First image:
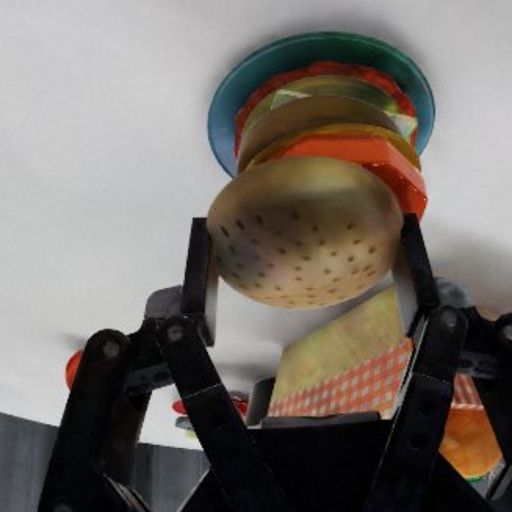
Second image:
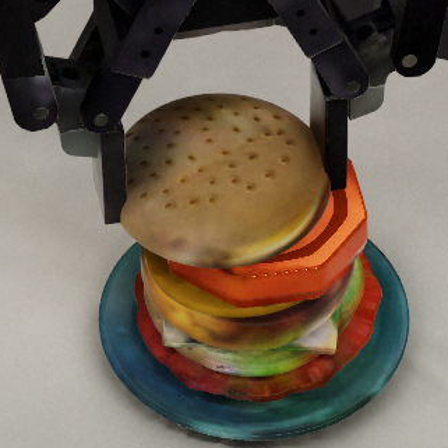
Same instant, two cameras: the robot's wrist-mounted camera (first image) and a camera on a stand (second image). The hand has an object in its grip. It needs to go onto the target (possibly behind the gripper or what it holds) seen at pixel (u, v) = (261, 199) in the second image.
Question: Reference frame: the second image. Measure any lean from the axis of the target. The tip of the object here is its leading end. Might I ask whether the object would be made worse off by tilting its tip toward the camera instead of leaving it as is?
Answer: Yes
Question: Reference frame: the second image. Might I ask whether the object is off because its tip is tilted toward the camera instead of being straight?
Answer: Yes
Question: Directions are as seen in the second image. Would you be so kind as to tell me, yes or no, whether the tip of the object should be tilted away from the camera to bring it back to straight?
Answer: Yes
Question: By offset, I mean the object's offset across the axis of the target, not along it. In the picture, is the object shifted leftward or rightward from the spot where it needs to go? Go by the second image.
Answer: It's shifted leftward.
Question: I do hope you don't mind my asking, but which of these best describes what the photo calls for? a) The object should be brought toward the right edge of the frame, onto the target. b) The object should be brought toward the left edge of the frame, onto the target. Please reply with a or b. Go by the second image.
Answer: a
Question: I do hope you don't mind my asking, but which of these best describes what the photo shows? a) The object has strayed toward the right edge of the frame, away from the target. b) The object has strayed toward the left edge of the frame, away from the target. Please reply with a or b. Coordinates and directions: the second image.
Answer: b
